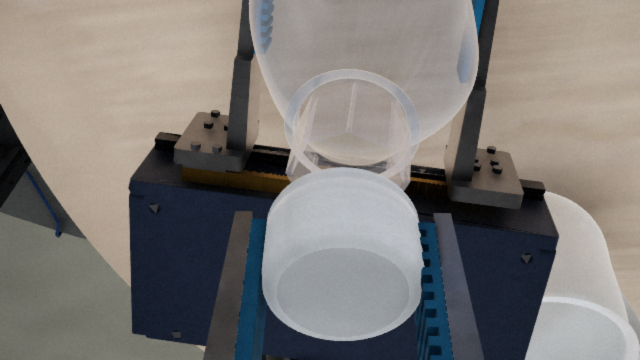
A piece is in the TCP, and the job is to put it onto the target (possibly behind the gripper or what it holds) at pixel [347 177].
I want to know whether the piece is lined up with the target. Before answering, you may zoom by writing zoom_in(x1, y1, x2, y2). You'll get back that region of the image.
zoom_in(220, 60, 510, 350)
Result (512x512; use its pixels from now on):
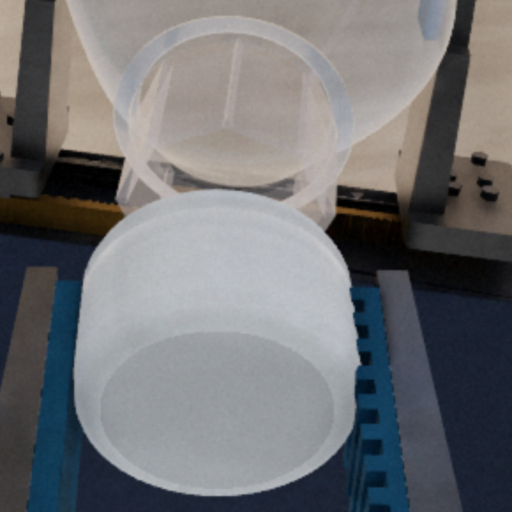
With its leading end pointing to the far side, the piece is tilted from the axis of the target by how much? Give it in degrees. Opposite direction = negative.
2
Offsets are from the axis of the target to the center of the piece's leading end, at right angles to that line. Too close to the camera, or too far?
Too far.
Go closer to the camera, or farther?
Closer.
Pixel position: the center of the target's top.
(224, 207)
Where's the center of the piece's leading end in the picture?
(216, 281)
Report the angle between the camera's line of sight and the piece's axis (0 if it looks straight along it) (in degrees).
43 degrees
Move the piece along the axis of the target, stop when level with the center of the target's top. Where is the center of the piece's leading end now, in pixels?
(221, 242)
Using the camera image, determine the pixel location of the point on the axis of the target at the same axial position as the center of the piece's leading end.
(218, 247)
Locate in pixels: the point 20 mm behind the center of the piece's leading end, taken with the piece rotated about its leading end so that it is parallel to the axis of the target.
(199, 404)
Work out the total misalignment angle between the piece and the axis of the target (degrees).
6 degrees
